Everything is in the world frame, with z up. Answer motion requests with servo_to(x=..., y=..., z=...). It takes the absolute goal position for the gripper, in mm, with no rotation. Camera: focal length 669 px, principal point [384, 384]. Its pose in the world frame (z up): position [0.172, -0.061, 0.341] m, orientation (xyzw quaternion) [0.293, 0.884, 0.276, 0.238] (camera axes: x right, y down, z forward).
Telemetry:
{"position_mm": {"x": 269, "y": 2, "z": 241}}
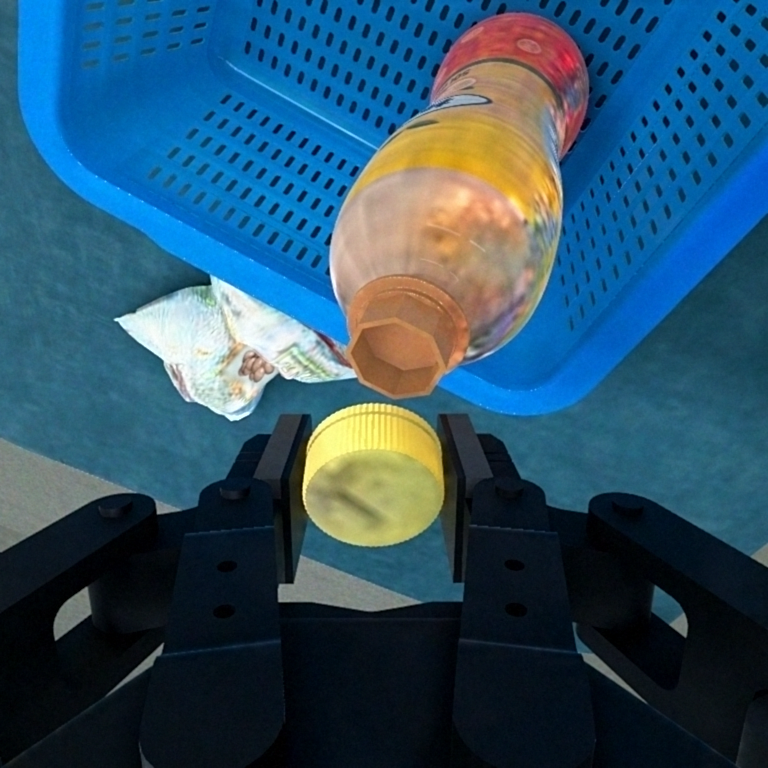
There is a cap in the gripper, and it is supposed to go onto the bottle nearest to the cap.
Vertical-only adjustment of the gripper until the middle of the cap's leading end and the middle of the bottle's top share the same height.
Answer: servo_to(x=269, y=2, z=219)

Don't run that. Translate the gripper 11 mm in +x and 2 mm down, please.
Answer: servo_to(x=280, y=2, z=239)
